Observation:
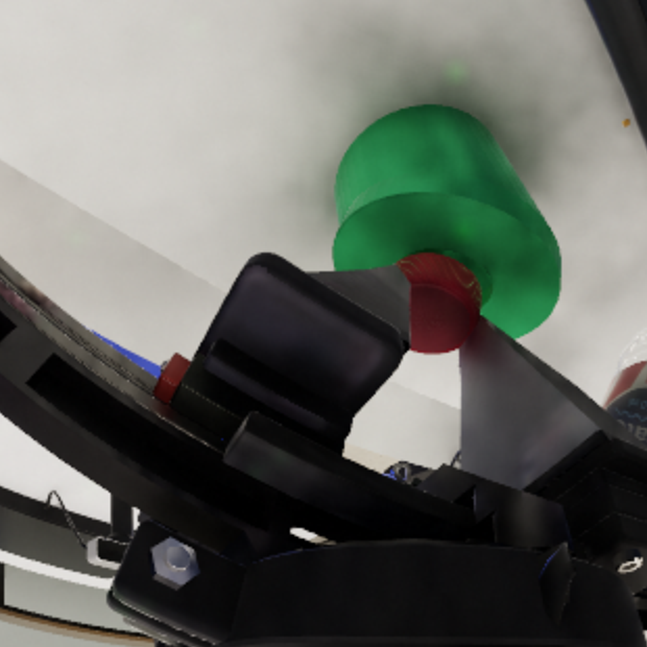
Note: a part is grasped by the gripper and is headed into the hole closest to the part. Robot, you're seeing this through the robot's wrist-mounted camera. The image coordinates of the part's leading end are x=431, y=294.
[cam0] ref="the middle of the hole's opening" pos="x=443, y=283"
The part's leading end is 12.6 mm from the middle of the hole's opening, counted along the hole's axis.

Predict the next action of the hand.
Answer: Swing the part's tail end 2.2° to the left and 12.9° further from the camera, pivoting on its leading end. Move the part 3 mm to the right and 9 mm further from the camera. Then guide it straight in.
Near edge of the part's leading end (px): x=440, y=254
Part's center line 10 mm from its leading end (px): x=427, y=315
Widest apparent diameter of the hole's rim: 100 px
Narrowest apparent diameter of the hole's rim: 63 px
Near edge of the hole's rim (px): x=451, y=250
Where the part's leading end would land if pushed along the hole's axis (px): x=439, y=264
